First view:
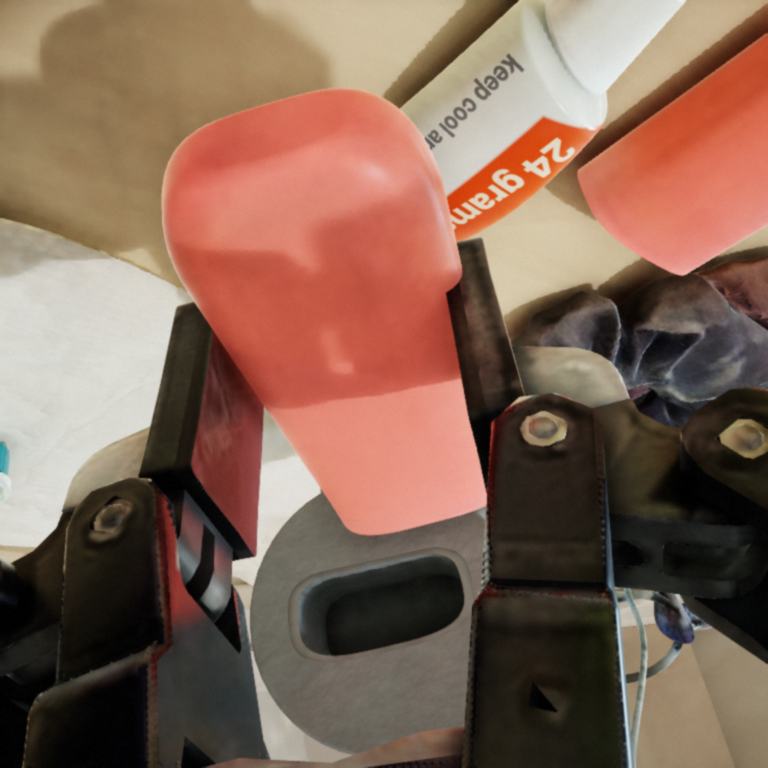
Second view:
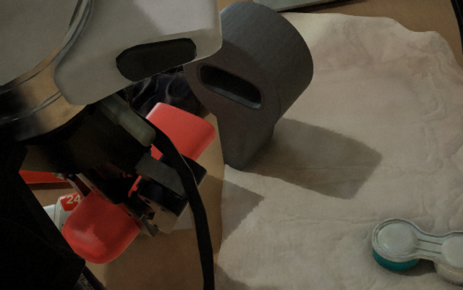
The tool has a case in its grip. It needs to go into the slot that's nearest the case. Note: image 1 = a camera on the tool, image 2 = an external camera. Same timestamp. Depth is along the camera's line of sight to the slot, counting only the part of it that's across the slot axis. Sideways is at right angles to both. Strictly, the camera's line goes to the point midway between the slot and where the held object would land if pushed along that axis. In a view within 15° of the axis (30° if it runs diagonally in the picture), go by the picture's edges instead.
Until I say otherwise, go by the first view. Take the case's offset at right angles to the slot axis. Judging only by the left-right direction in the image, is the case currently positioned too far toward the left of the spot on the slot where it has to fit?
No

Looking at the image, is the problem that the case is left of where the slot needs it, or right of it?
It's right of it.

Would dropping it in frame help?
Yes

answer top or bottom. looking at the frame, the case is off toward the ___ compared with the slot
top

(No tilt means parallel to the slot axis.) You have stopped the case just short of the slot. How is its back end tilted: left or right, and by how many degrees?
Left, 2°

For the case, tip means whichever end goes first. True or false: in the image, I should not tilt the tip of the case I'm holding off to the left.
False

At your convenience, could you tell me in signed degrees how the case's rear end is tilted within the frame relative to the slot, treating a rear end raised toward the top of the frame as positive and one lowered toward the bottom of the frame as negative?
+5°
